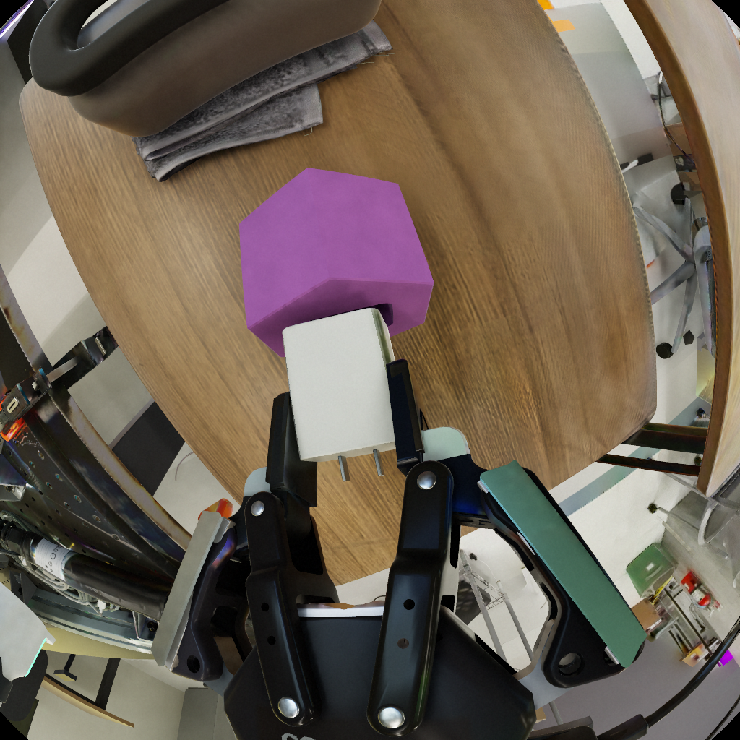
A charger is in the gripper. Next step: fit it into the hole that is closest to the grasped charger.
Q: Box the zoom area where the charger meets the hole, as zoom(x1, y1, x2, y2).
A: zoom(140, 200, 480, 540)
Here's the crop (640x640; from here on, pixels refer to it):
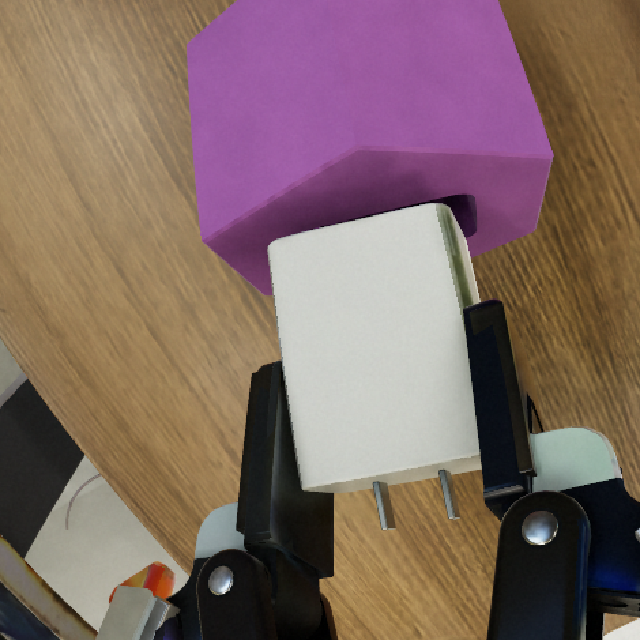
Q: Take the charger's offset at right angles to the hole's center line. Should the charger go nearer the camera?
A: No
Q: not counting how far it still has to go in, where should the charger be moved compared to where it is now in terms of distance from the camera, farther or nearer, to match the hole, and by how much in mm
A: farther, 17.8 mm
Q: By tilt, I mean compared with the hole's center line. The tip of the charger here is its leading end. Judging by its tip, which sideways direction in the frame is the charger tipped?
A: Right
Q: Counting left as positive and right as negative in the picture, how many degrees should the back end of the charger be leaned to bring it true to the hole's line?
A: -2°
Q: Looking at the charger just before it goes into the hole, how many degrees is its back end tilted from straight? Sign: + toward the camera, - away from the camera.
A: +6°
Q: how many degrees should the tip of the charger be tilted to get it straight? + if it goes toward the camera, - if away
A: +6°
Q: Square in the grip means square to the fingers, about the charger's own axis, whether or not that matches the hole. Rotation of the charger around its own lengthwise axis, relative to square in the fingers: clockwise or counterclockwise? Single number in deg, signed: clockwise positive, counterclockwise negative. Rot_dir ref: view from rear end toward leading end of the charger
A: 6
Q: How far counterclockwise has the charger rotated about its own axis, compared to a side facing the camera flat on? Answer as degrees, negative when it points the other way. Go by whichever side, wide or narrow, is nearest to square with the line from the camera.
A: 12
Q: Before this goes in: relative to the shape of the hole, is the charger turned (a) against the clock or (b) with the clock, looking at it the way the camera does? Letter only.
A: a
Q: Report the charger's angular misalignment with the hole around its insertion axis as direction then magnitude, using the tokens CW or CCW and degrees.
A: CCW 6
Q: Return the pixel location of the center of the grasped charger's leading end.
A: (369, 242)
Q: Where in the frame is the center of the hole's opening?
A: (388, 235)
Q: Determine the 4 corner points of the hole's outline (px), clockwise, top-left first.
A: (284, 235), (477, 188), (476, 235), (315, 274)
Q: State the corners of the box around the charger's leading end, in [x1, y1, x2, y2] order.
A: [269, 197, 465, 282]
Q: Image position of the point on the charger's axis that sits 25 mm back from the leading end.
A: (389, 357)
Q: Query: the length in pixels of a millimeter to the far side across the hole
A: 1.6
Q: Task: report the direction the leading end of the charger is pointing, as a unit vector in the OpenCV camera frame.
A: [-0.18, -0.92, 0.33]
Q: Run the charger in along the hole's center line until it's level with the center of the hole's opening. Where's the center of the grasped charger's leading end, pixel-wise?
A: (362, 208)
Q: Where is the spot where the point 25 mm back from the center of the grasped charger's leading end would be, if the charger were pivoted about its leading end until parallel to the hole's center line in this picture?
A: (394, 359)
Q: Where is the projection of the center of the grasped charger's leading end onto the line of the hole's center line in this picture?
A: (395, 265)
